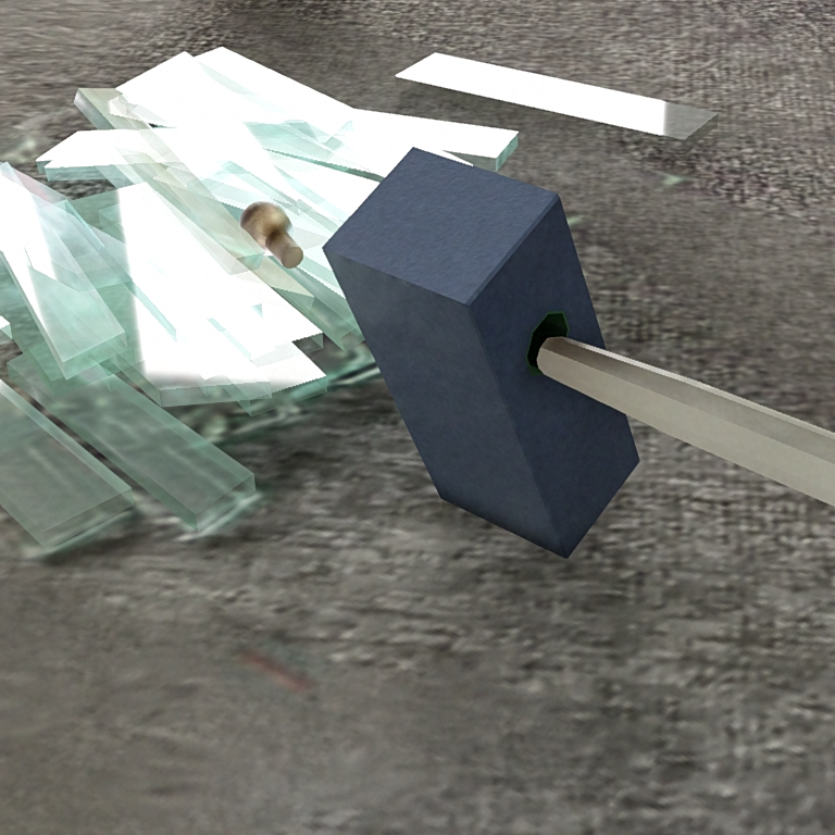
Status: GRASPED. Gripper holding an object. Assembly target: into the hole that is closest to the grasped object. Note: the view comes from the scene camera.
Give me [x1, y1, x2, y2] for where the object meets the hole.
[490, 220, 730, 460]
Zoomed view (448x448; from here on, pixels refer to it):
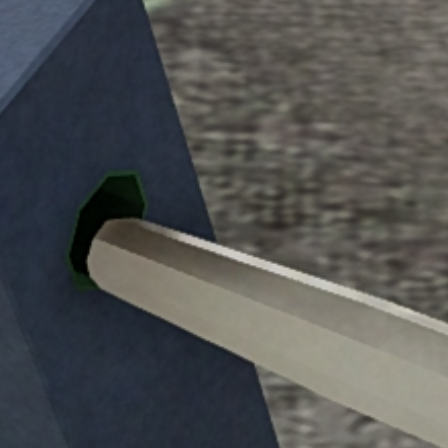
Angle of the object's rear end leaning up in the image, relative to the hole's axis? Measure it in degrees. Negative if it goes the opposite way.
0
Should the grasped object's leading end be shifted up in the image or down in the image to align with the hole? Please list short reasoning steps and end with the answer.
Leading end at (104, 247), hole at (107, 230)
Gap along the axis ≈ 0.8 mm
Pushed straight in, it lands at (97, 245)
Its miss has a component of 17.2 px down in the image
Scale that way ≈ 10.53 px/mm
Offset = 17.2 / 10.53 = 1.6 mm
=> Up
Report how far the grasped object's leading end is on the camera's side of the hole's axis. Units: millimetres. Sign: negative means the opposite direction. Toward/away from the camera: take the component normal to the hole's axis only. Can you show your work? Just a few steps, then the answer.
Leading end at (104, 247), hole at (107, 230)
Gap along the axis ≈ 0.8 mm
Pushed straight in, it lands at (97, 245)
Its miss has a component of 3.9 px towards the camera
Scale that way ≈ 5.42 px/mm
Offset = 3.9 / 5.42 = 0.7 mm
=> 0.7
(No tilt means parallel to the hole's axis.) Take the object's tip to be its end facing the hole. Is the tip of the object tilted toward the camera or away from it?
toward
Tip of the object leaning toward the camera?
Yes
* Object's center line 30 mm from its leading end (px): (386, 360)
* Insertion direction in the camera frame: [-0.75, -0.34, 0.56]
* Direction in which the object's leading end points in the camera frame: [-0.81, -0.36, 0.47]
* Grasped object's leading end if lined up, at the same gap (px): (114, 233)
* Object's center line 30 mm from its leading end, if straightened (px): (373, 354)
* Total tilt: 6°
